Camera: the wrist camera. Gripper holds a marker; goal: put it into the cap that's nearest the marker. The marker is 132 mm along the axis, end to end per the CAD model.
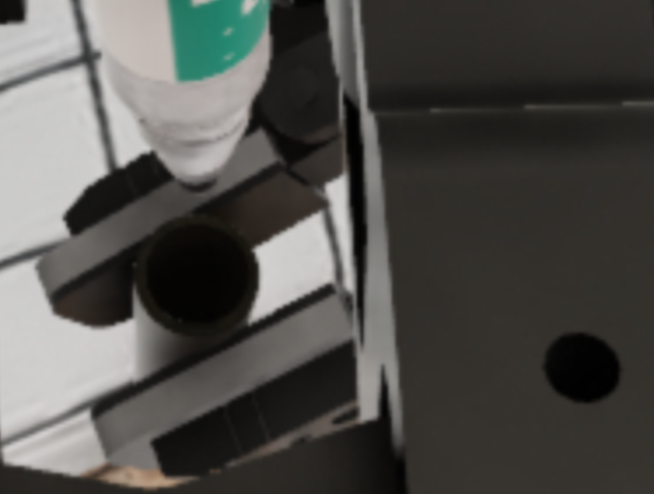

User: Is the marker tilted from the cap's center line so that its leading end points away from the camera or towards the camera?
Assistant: towards
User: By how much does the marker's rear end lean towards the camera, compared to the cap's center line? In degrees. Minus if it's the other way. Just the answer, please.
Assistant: -3
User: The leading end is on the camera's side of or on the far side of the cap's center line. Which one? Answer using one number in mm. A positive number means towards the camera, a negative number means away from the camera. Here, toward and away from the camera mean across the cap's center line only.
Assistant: 4.7
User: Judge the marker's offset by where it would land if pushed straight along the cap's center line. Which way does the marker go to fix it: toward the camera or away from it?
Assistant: Away from the camera, 4.7 mm.
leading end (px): [199, 189]
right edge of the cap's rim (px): [248, 280]
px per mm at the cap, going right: 8.0
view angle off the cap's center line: 20 deg
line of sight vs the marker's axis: 26 deg
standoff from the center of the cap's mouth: 37.9 mm
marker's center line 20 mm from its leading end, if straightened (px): [211, 109]
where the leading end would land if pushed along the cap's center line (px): [183, 307]
